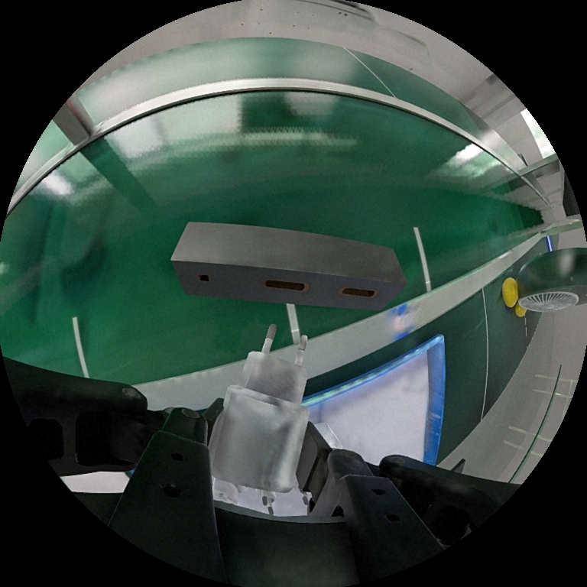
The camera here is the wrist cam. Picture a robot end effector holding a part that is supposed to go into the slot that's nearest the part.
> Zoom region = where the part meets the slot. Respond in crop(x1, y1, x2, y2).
crop(120, 190, 400, 470)
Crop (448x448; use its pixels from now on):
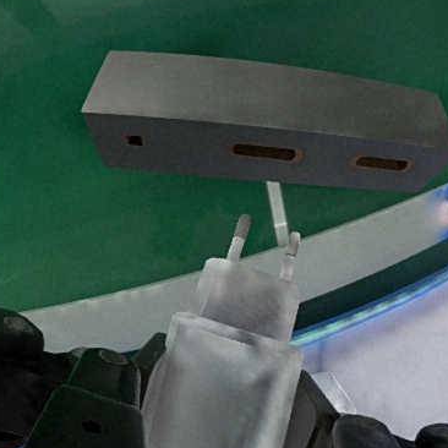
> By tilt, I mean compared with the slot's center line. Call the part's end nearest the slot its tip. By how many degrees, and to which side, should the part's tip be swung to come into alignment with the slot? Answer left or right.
15.1 degrees, left
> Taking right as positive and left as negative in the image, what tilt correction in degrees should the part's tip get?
-15.1°
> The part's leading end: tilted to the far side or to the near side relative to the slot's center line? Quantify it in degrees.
Far side, 2.2°
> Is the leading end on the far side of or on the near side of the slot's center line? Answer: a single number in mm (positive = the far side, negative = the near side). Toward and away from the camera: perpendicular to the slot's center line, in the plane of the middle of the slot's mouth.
-6.2
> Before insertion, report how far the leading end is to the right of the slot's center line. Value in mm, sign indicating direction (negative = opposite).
2.6
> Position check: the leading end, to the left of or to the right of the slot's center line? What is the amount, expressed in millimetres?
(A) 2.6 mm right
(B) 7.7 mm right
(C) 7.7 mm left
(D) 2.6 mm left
A
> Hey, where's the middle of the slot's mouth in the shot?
(264, 151)
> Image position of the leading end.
(271, 223)
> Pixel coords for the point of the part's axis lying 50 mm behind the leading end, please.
(230, 366)
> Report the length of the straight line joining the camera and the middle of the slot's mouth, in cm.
13.7 cm
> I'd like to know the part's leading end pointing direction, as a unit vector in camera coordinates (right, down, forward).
[0.24, -0.79, 0.56]
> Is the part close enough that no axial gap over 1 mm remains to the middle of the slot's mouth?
No
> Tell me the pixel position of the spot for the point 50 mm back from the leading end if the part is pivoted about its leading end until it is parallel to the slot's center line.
(274, 372)
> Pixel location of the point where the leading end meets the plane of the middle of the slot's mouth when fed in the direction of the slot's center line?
(270, 143)
